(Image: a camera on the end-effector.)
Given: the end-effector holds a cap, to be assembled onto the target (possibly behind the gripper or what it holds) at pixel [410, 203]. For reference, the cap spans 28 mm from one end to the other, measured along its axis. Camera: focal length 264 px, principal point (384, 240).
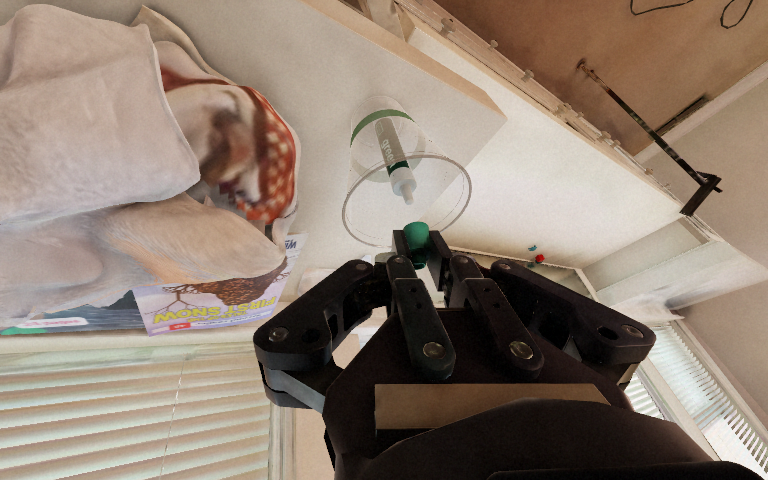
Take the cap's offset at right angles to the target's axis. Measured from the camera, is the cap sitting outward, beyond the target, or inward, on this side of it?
Outward

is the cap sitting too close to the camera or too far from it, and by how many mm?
too far from the camera, 3.0 mm

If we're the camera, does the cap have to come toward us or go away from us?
toward us

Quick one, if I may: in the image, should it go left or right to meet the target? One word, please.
right

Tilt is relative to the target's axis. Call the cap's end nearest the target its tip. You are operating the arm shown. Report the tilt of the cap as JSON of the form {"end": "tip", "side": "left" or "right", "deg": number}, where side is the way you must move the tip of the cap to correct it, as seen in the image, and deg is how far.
{"end": "tip", "side": "left", "deg": 13}

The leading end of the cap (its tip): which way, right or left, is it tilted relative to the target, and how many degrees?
Right, 13°
